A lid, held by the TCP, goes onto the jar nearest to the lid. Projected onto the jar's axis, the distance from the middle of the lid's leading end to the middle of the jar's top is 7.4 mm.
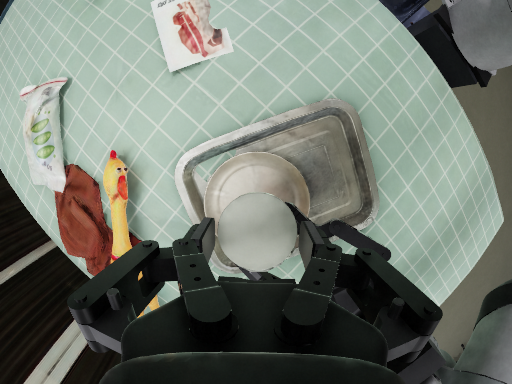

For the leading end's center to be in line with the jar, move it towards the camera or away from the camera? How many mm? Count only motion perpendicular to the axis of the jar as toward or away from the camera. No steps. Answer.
Away, 15.4 mm
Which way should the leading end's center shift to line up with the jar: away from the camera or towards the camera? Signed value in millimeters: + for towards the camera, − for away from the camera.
-15.4
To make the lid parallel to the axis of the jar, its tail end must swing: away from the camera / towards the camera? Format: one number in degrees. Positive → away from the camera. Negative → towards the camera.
11
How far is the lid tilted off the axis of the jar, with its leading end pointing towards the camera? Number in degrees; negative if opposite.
-11
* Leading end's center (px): x=259, y=230
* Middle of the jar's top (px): x=258, y=245
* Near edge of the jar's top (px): x=257, y=217
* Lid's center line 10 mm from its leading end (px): x=259, y=234
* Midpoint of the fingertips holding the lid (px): x=257, y=234
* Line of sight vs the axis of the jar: 27°
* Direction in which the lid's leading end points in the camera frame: [0.01, -0.05, 1.00]
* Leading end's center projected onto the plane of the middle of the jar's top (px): x=259, y=226
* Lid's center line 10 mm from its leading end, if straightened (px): x=260, y=236
